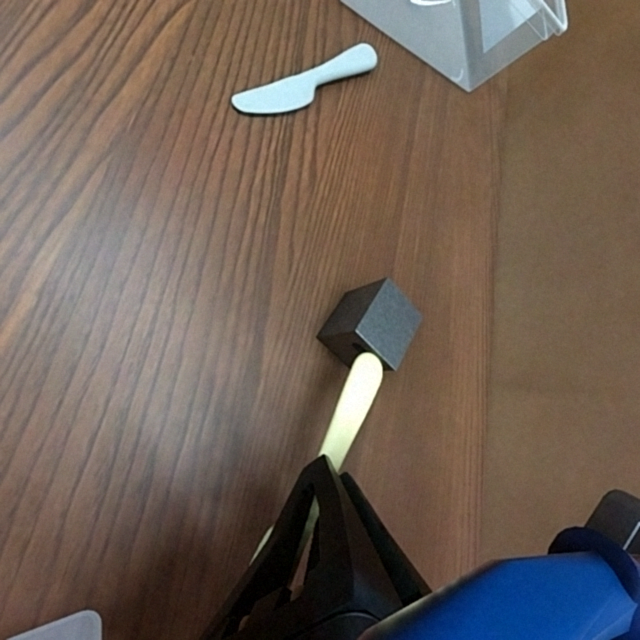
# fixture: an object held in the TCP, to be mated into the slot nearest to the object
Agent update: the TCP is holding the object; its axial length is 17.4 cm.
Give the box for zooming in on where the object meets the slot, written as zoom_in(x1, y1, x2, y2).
zoom_in(260, 300, 460, 500)
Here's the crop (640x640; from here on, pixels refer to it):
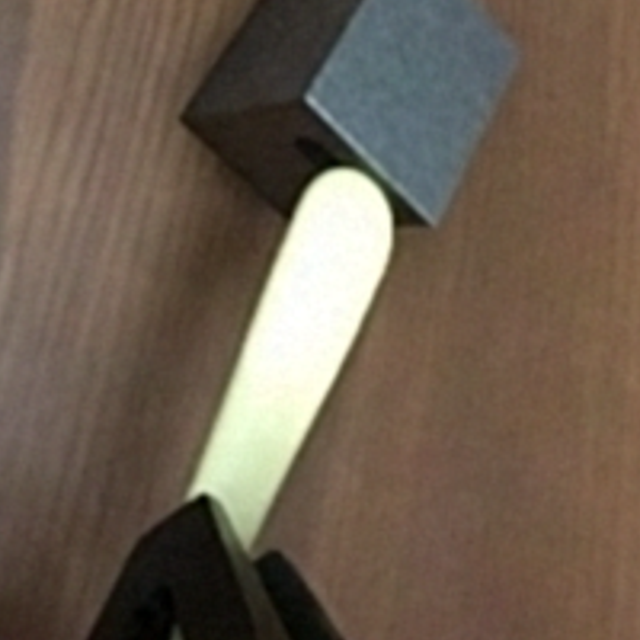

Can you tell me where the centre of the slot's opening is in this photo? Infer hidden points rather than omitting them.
(336, 173)

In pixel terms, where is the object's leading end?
(364, 182)

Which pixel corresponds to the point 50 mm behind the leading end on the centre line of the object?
(268, 410)

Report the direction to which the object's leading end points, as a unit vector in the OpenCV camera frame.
[0.43, -0.70, 0.57]

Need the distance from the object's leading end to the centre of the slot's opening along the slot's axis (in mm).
0.2 mm

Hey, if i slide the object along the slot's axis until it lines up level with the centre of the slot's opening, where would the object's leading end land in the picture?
(365, 181)

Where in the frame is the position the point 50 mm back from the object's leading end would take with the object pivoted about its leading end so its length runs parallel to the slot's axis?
(241, 407)

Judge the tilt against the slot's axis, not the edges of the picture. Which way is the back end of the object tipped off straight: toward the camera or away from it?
The back end is tipped toward the camera.

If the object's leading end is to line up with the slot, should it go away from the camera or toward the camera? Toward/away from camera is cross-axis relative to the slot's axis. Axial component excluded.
Away

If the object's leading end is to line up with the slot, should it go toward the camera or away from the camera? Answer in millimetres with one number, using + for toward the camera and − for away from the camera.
-3.2

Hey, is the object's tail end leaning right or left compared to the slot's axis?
Right

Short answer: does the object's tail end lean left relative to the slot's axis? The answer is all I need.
No
